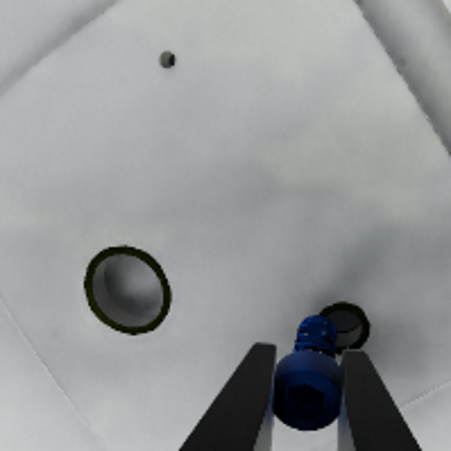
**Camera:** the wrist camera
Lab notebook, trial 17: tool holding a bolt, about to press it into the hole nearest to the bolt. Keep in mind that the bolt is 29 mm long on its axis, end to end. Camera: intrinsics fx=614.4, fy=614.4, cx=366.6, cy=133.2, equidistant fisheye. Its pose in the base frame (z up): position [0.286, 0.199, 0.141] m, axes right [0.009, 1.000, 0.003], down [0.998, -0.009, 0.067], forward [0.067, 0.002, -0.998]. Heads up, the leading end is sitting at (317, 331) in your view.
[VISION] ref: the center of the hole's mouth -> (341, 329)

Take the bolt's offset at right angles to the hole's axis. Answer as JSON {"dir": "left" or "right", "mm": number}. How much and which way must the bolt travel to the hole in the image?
{"dir": "right", "mm": 5.1}
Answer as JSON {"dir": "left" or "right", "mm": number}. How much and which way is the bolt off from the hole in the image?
{"dir": "left", "mm": 5.1}
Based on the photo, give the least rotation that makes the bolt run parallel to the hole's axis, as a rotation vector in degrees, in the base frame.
[0, -4, 0]
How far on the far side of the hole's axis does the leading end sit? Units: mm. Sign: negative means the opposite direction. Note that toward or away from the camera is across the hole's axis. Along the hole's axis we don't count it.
-0.5
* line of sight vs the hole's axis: 22 degrees
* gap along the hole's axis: 4.5 mm
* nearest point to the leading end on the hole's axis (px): (341, 336)
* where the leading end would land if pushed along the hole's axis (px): (319, 323)
